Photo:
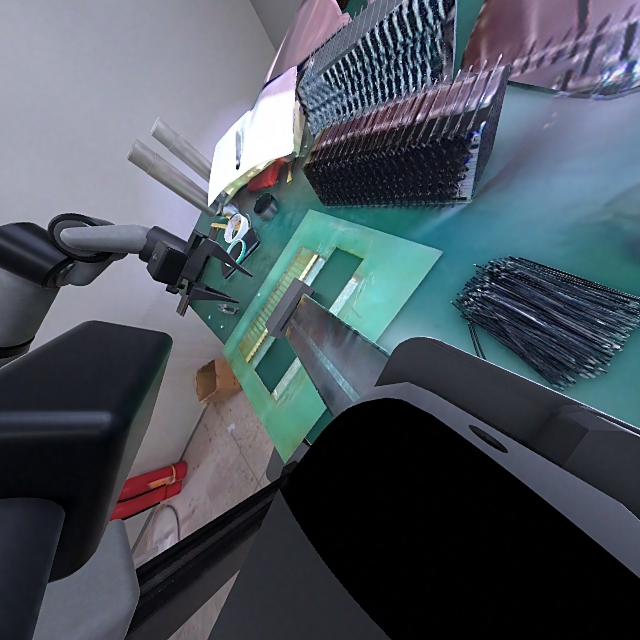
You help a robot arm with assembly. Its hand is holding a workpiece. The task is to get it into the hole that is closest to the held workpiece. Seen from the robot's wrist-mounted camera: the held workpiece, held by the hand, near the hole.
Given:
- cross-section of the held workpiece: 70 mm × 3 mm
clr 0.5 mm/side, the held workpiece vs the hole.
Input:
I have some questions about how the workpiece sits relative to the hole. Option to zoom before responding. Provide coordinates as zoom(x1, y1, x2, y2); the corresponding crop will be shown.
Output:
zoom(220, 280, 410, 470)
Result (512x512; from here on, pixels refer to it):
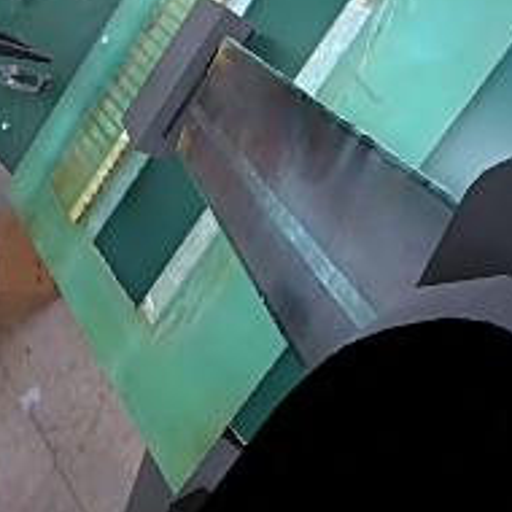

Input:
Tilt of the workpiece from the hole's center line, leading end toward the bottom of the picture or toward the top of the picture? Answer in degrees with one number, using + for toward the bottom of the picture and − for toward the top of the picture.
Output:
+1

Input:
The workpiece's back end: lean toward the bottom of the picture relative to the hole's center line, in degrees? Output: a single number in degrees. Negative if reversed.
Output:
-1

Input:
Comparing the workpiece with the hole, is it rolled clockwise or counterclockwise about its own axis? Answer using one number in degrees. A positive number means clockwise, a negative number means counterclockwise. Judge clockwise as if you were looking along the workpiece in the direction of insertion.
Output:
-10

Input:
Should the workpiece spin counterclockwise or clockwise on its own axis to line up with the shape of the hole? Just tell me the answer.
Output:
clockwise

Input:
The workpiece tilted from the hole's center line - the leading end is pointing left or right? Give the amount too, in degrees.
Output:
1 degree right

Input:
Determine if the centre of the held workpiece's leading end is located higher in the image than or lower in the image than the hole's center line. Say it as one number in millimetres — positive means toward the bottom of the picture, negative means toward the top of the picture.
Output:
-1.7
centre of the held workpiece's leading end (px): [201, 94]
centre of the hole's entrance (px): [195, 88]
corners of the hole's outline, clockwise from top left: [225, 35], [230, 38], [165, 139], [159, 137]
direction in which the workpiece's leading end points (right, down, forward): [-0.40, -0.35, 0.85]
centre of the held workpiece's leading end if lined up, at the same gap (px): [202, 96]
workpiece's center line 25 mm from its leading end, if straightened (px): [216, 110]
